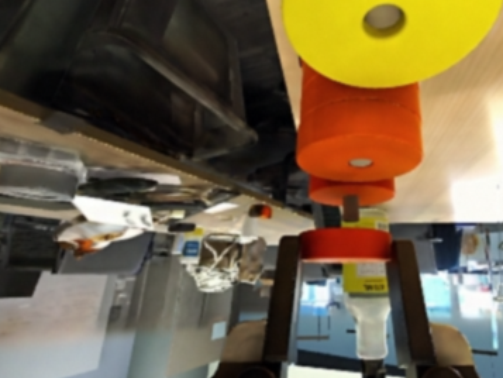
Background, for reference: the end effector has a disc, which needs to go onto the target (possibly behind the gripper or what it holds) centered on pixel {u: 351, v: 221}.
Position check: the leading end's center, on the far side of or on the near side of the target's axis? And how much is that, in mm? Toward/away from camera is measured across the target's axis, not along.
Unclear from this view: somewhere between 10 mm to the near side and 5 mm to the far side. I'd look again from closer, or from another side.
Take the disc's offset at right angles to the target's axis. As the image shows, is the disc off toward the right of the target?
No
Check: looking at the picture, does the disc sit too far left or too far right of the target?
Too far left
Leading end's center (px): (344, 234)
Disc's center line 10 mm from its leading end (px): (344, 260)
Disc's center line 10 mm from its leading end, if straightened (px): (345, 260)
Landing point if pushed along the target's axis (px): (344, 220)
